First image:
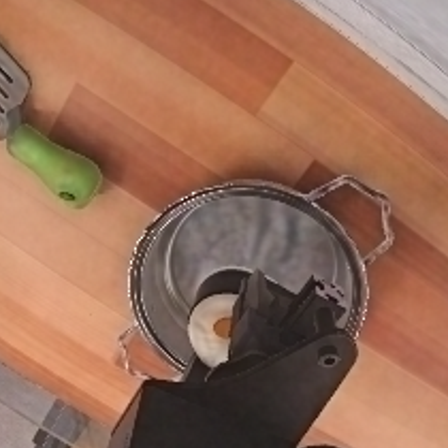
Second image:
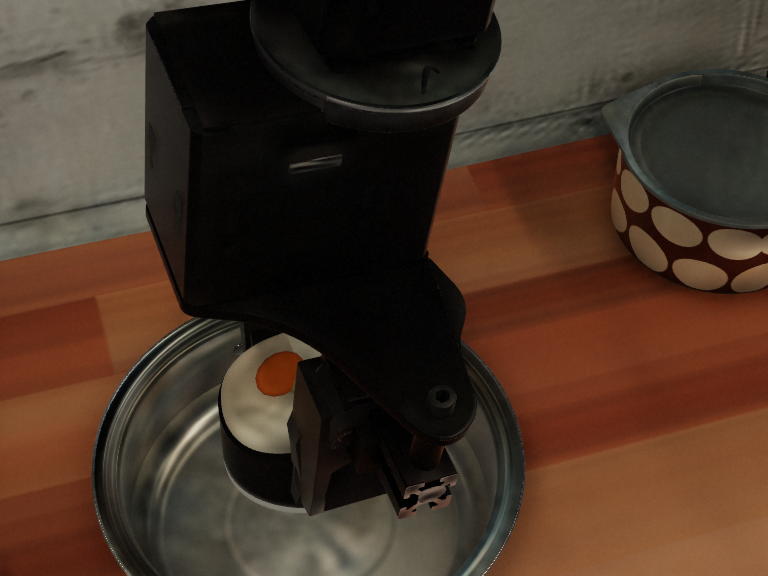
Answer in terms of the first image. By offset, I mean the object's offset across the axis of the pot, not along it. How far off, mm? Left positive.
0.7 mm
